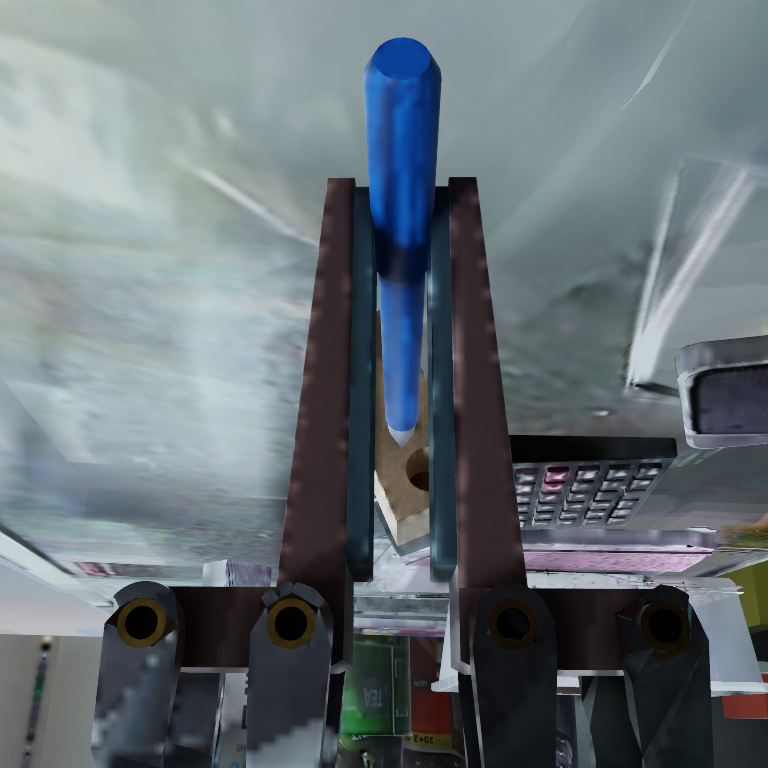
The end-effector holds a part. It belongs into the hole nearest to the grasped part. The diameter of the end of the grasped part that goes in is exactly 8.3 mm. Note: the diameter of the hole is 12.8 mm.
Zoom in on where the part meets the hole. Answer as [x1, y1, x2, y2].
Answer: [300, 370, 470, 540]
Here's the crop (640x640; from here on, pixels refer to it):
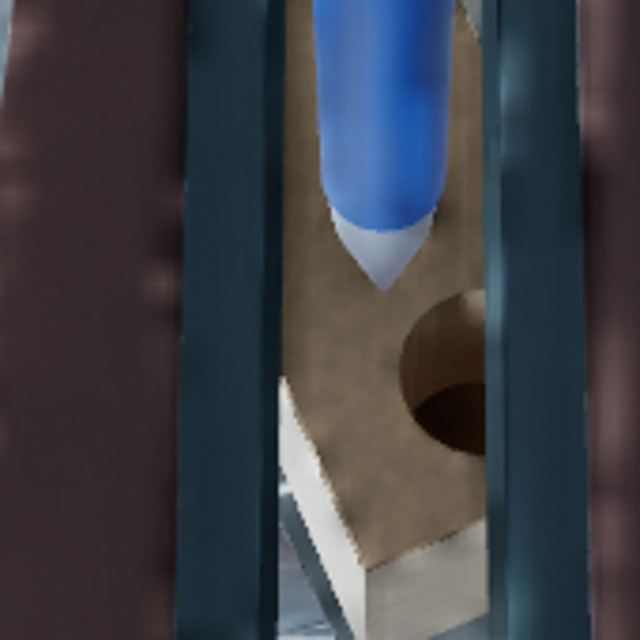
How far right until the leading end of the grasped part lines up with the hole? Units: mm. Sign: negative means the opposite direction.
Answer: +8
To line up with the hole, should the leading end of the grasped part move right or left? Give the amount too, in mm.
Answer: 8 mm right
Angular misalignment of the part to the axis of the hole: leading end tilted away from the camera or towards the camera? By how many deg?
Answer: 2° towards
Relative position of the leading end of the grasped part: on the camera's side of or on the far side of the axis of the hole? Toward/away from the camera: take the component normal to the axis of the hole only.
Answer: Far side
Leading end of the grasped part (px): [383, 285]
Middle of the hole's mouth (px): [484, 372]
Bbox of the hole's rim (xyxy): [398, 290, 570, 455]
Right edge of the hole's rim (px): [571, 376]
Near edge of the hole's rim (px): [480, 456]
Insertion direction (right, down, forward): [0.02, 0.38, 0.93]
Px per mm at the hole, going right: 13.4
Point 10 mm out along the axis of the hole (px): [488, 332]
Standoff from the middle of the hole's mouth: 6 mm
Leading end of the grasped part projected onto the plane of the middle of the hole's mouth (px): [383, 309]
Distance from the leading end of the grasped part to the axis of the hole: 9 mm
